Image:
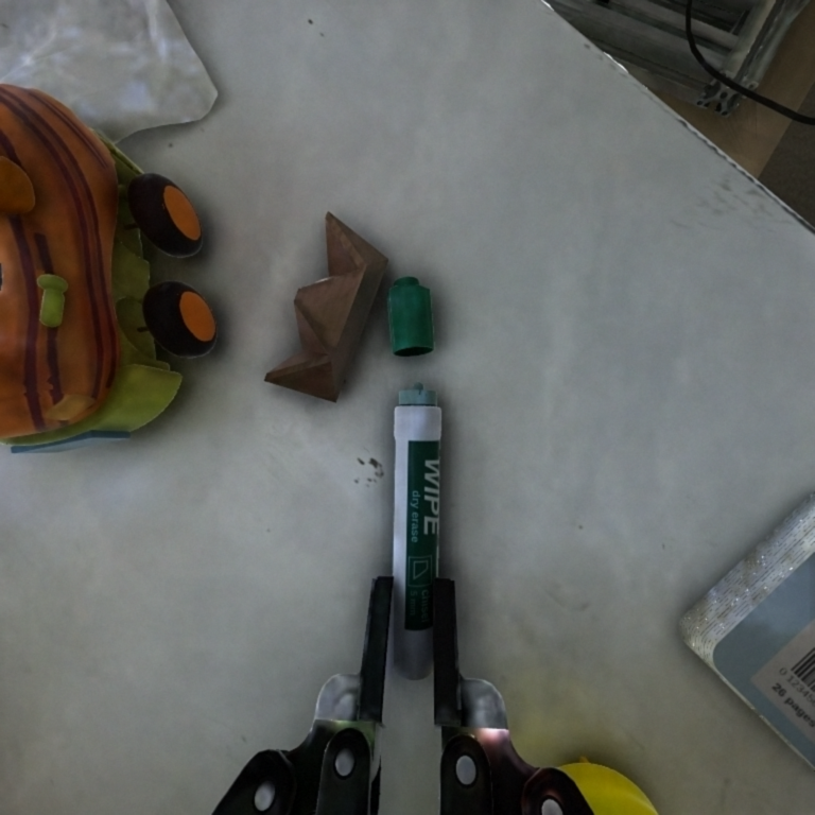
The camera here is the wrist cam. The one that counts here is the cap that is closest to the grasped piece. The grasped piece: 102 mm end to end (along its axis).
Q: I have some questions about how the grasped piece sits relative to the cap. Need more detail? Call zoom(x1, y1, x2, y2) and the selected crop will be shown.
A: zoom(320, 340, 540, 560)
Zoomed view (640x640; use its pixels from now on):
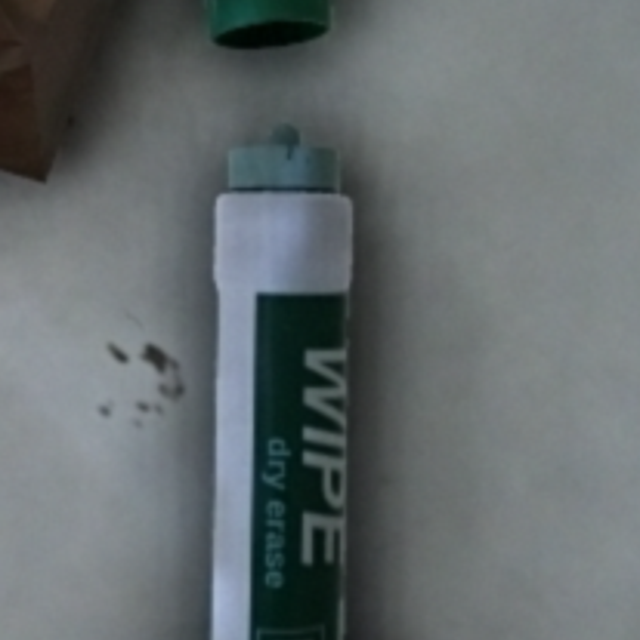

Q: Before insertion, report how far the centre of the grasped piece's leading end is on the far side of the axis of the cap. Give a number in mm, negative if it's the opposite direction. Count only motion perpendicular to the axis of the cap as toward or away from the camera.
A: -2

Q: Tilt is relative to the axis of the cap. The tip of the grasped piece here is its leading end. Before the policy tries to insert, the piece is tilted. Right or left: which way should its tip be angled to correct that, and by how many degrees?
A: Left, 6.8 degrees

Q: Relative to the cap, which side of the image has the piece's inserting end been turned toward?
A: Right

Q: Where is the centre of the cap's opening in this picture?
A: (270, 35)

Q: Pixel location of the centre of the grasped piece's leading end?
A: (285, 122)

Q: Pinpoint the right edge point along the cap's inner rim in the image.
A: (327, 29)

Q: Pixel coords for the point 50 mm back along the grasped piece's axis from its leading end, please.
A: (279, 516)

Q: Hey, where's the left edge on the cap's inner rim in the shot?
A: (214, 41)

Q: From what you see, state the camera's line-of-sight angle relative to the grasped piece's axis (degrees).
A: 82.6°

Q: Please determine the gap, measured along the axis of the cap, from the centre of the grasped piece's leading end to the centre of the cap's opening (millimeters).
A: 12 mm

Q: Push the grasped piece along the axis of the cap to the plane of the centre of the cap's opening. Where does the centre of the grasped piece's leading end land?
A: (276, 31)

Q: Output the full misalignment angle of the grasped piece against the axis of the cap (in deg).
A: 6.8°
